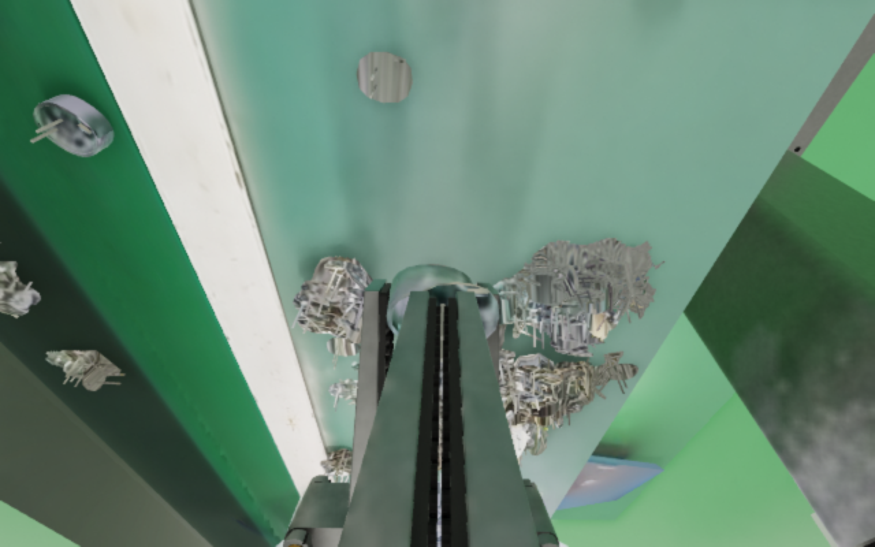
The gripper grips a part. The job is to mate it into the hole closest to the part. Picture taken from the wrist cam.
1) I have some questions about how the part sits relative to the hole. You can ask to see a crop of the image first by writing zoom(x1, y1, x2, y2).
zoom(320, 130, 560, 370)
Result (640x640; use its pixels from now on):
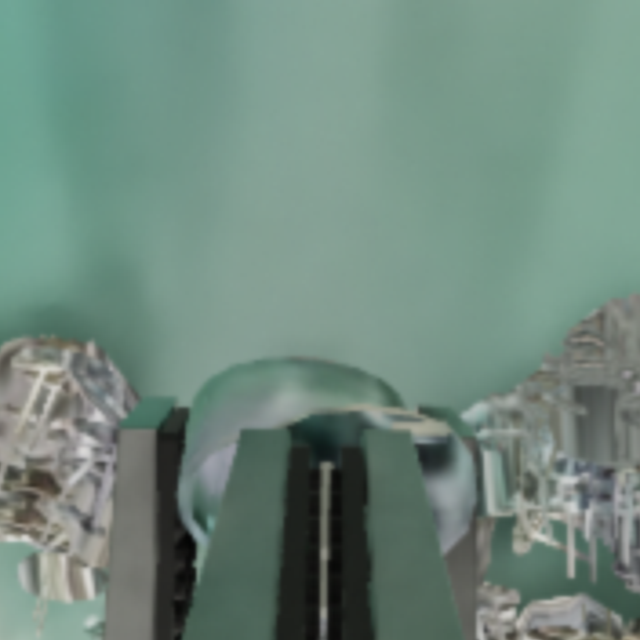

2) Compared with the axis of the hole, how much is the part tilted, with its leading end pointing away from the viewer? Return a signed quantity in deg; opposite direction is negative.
13

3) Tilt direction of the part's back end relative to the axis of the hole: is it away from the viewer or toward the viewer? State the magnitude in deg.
Toward, 13°
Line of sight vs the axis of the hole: 47°
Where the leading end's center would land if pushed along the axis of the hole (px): x=359, y=455

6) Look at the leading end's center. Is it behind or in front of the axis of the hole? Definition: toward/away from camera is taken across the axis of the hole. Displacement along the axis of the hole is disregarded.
In front
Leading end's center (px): x=361, y=488
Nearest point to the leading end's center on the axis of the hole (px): x=296, y=537
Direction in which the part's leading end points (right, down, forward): [0.02, -0.45, 0.89]
